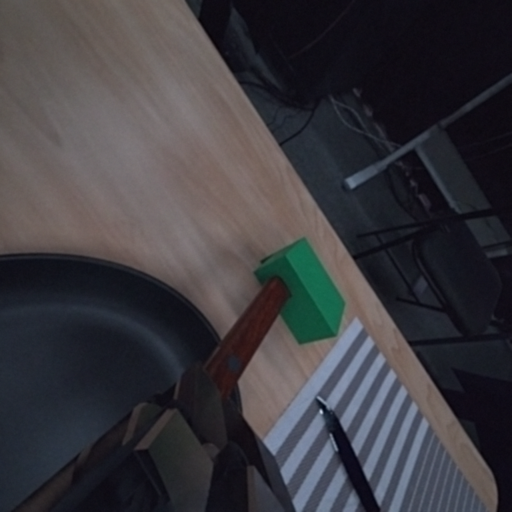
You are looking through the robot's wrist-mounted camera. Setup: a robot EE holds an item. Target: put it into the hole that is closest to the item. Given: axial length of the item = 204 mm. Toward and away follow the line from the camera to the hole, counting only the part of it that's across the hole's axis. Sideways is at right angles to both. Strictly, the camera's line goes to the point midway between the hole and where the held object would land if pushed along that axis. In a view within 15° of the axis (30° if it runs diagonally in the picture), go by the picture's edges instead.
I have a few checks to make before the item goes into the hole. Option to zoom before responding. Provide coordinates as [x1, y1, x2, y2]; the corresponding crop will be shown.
[180, 230, 320, 370]
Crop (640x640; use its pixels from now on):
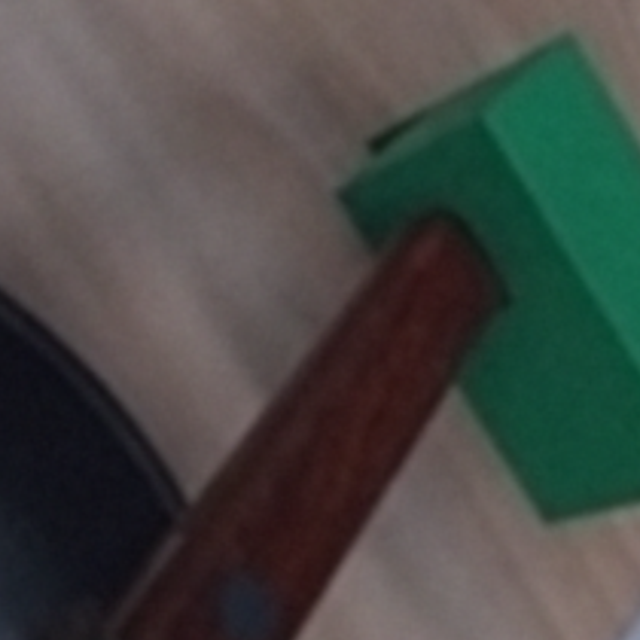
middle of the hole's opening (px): [453, 265]
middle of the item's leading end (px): [452, 257]
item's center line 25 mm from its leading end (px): [376, 369]
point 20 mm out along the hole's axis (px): [394, 338]
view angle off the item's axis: 41 degrees
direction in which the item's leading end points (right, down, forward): [0.45, -0.44, 0.78]
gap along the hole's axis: 1.3 mm
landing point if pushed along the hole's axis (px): [455, 253]
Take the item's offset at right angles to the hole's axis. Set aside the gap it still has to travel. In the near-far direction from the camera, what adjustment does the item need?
Move it farther from the camera.
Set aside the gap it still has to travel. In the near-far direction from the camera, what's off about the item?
It's too near the camera.
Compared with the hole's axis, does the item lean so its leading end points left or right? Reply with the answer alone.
left
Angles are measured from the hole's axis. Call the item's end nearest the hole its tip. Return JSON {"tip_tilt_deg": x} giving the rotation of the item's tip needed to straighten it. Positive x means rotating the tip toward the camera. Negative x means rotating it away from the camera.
{"tip_tilt_deg": -5}
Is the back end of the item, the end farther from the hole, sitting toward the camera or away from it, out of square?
Away from it
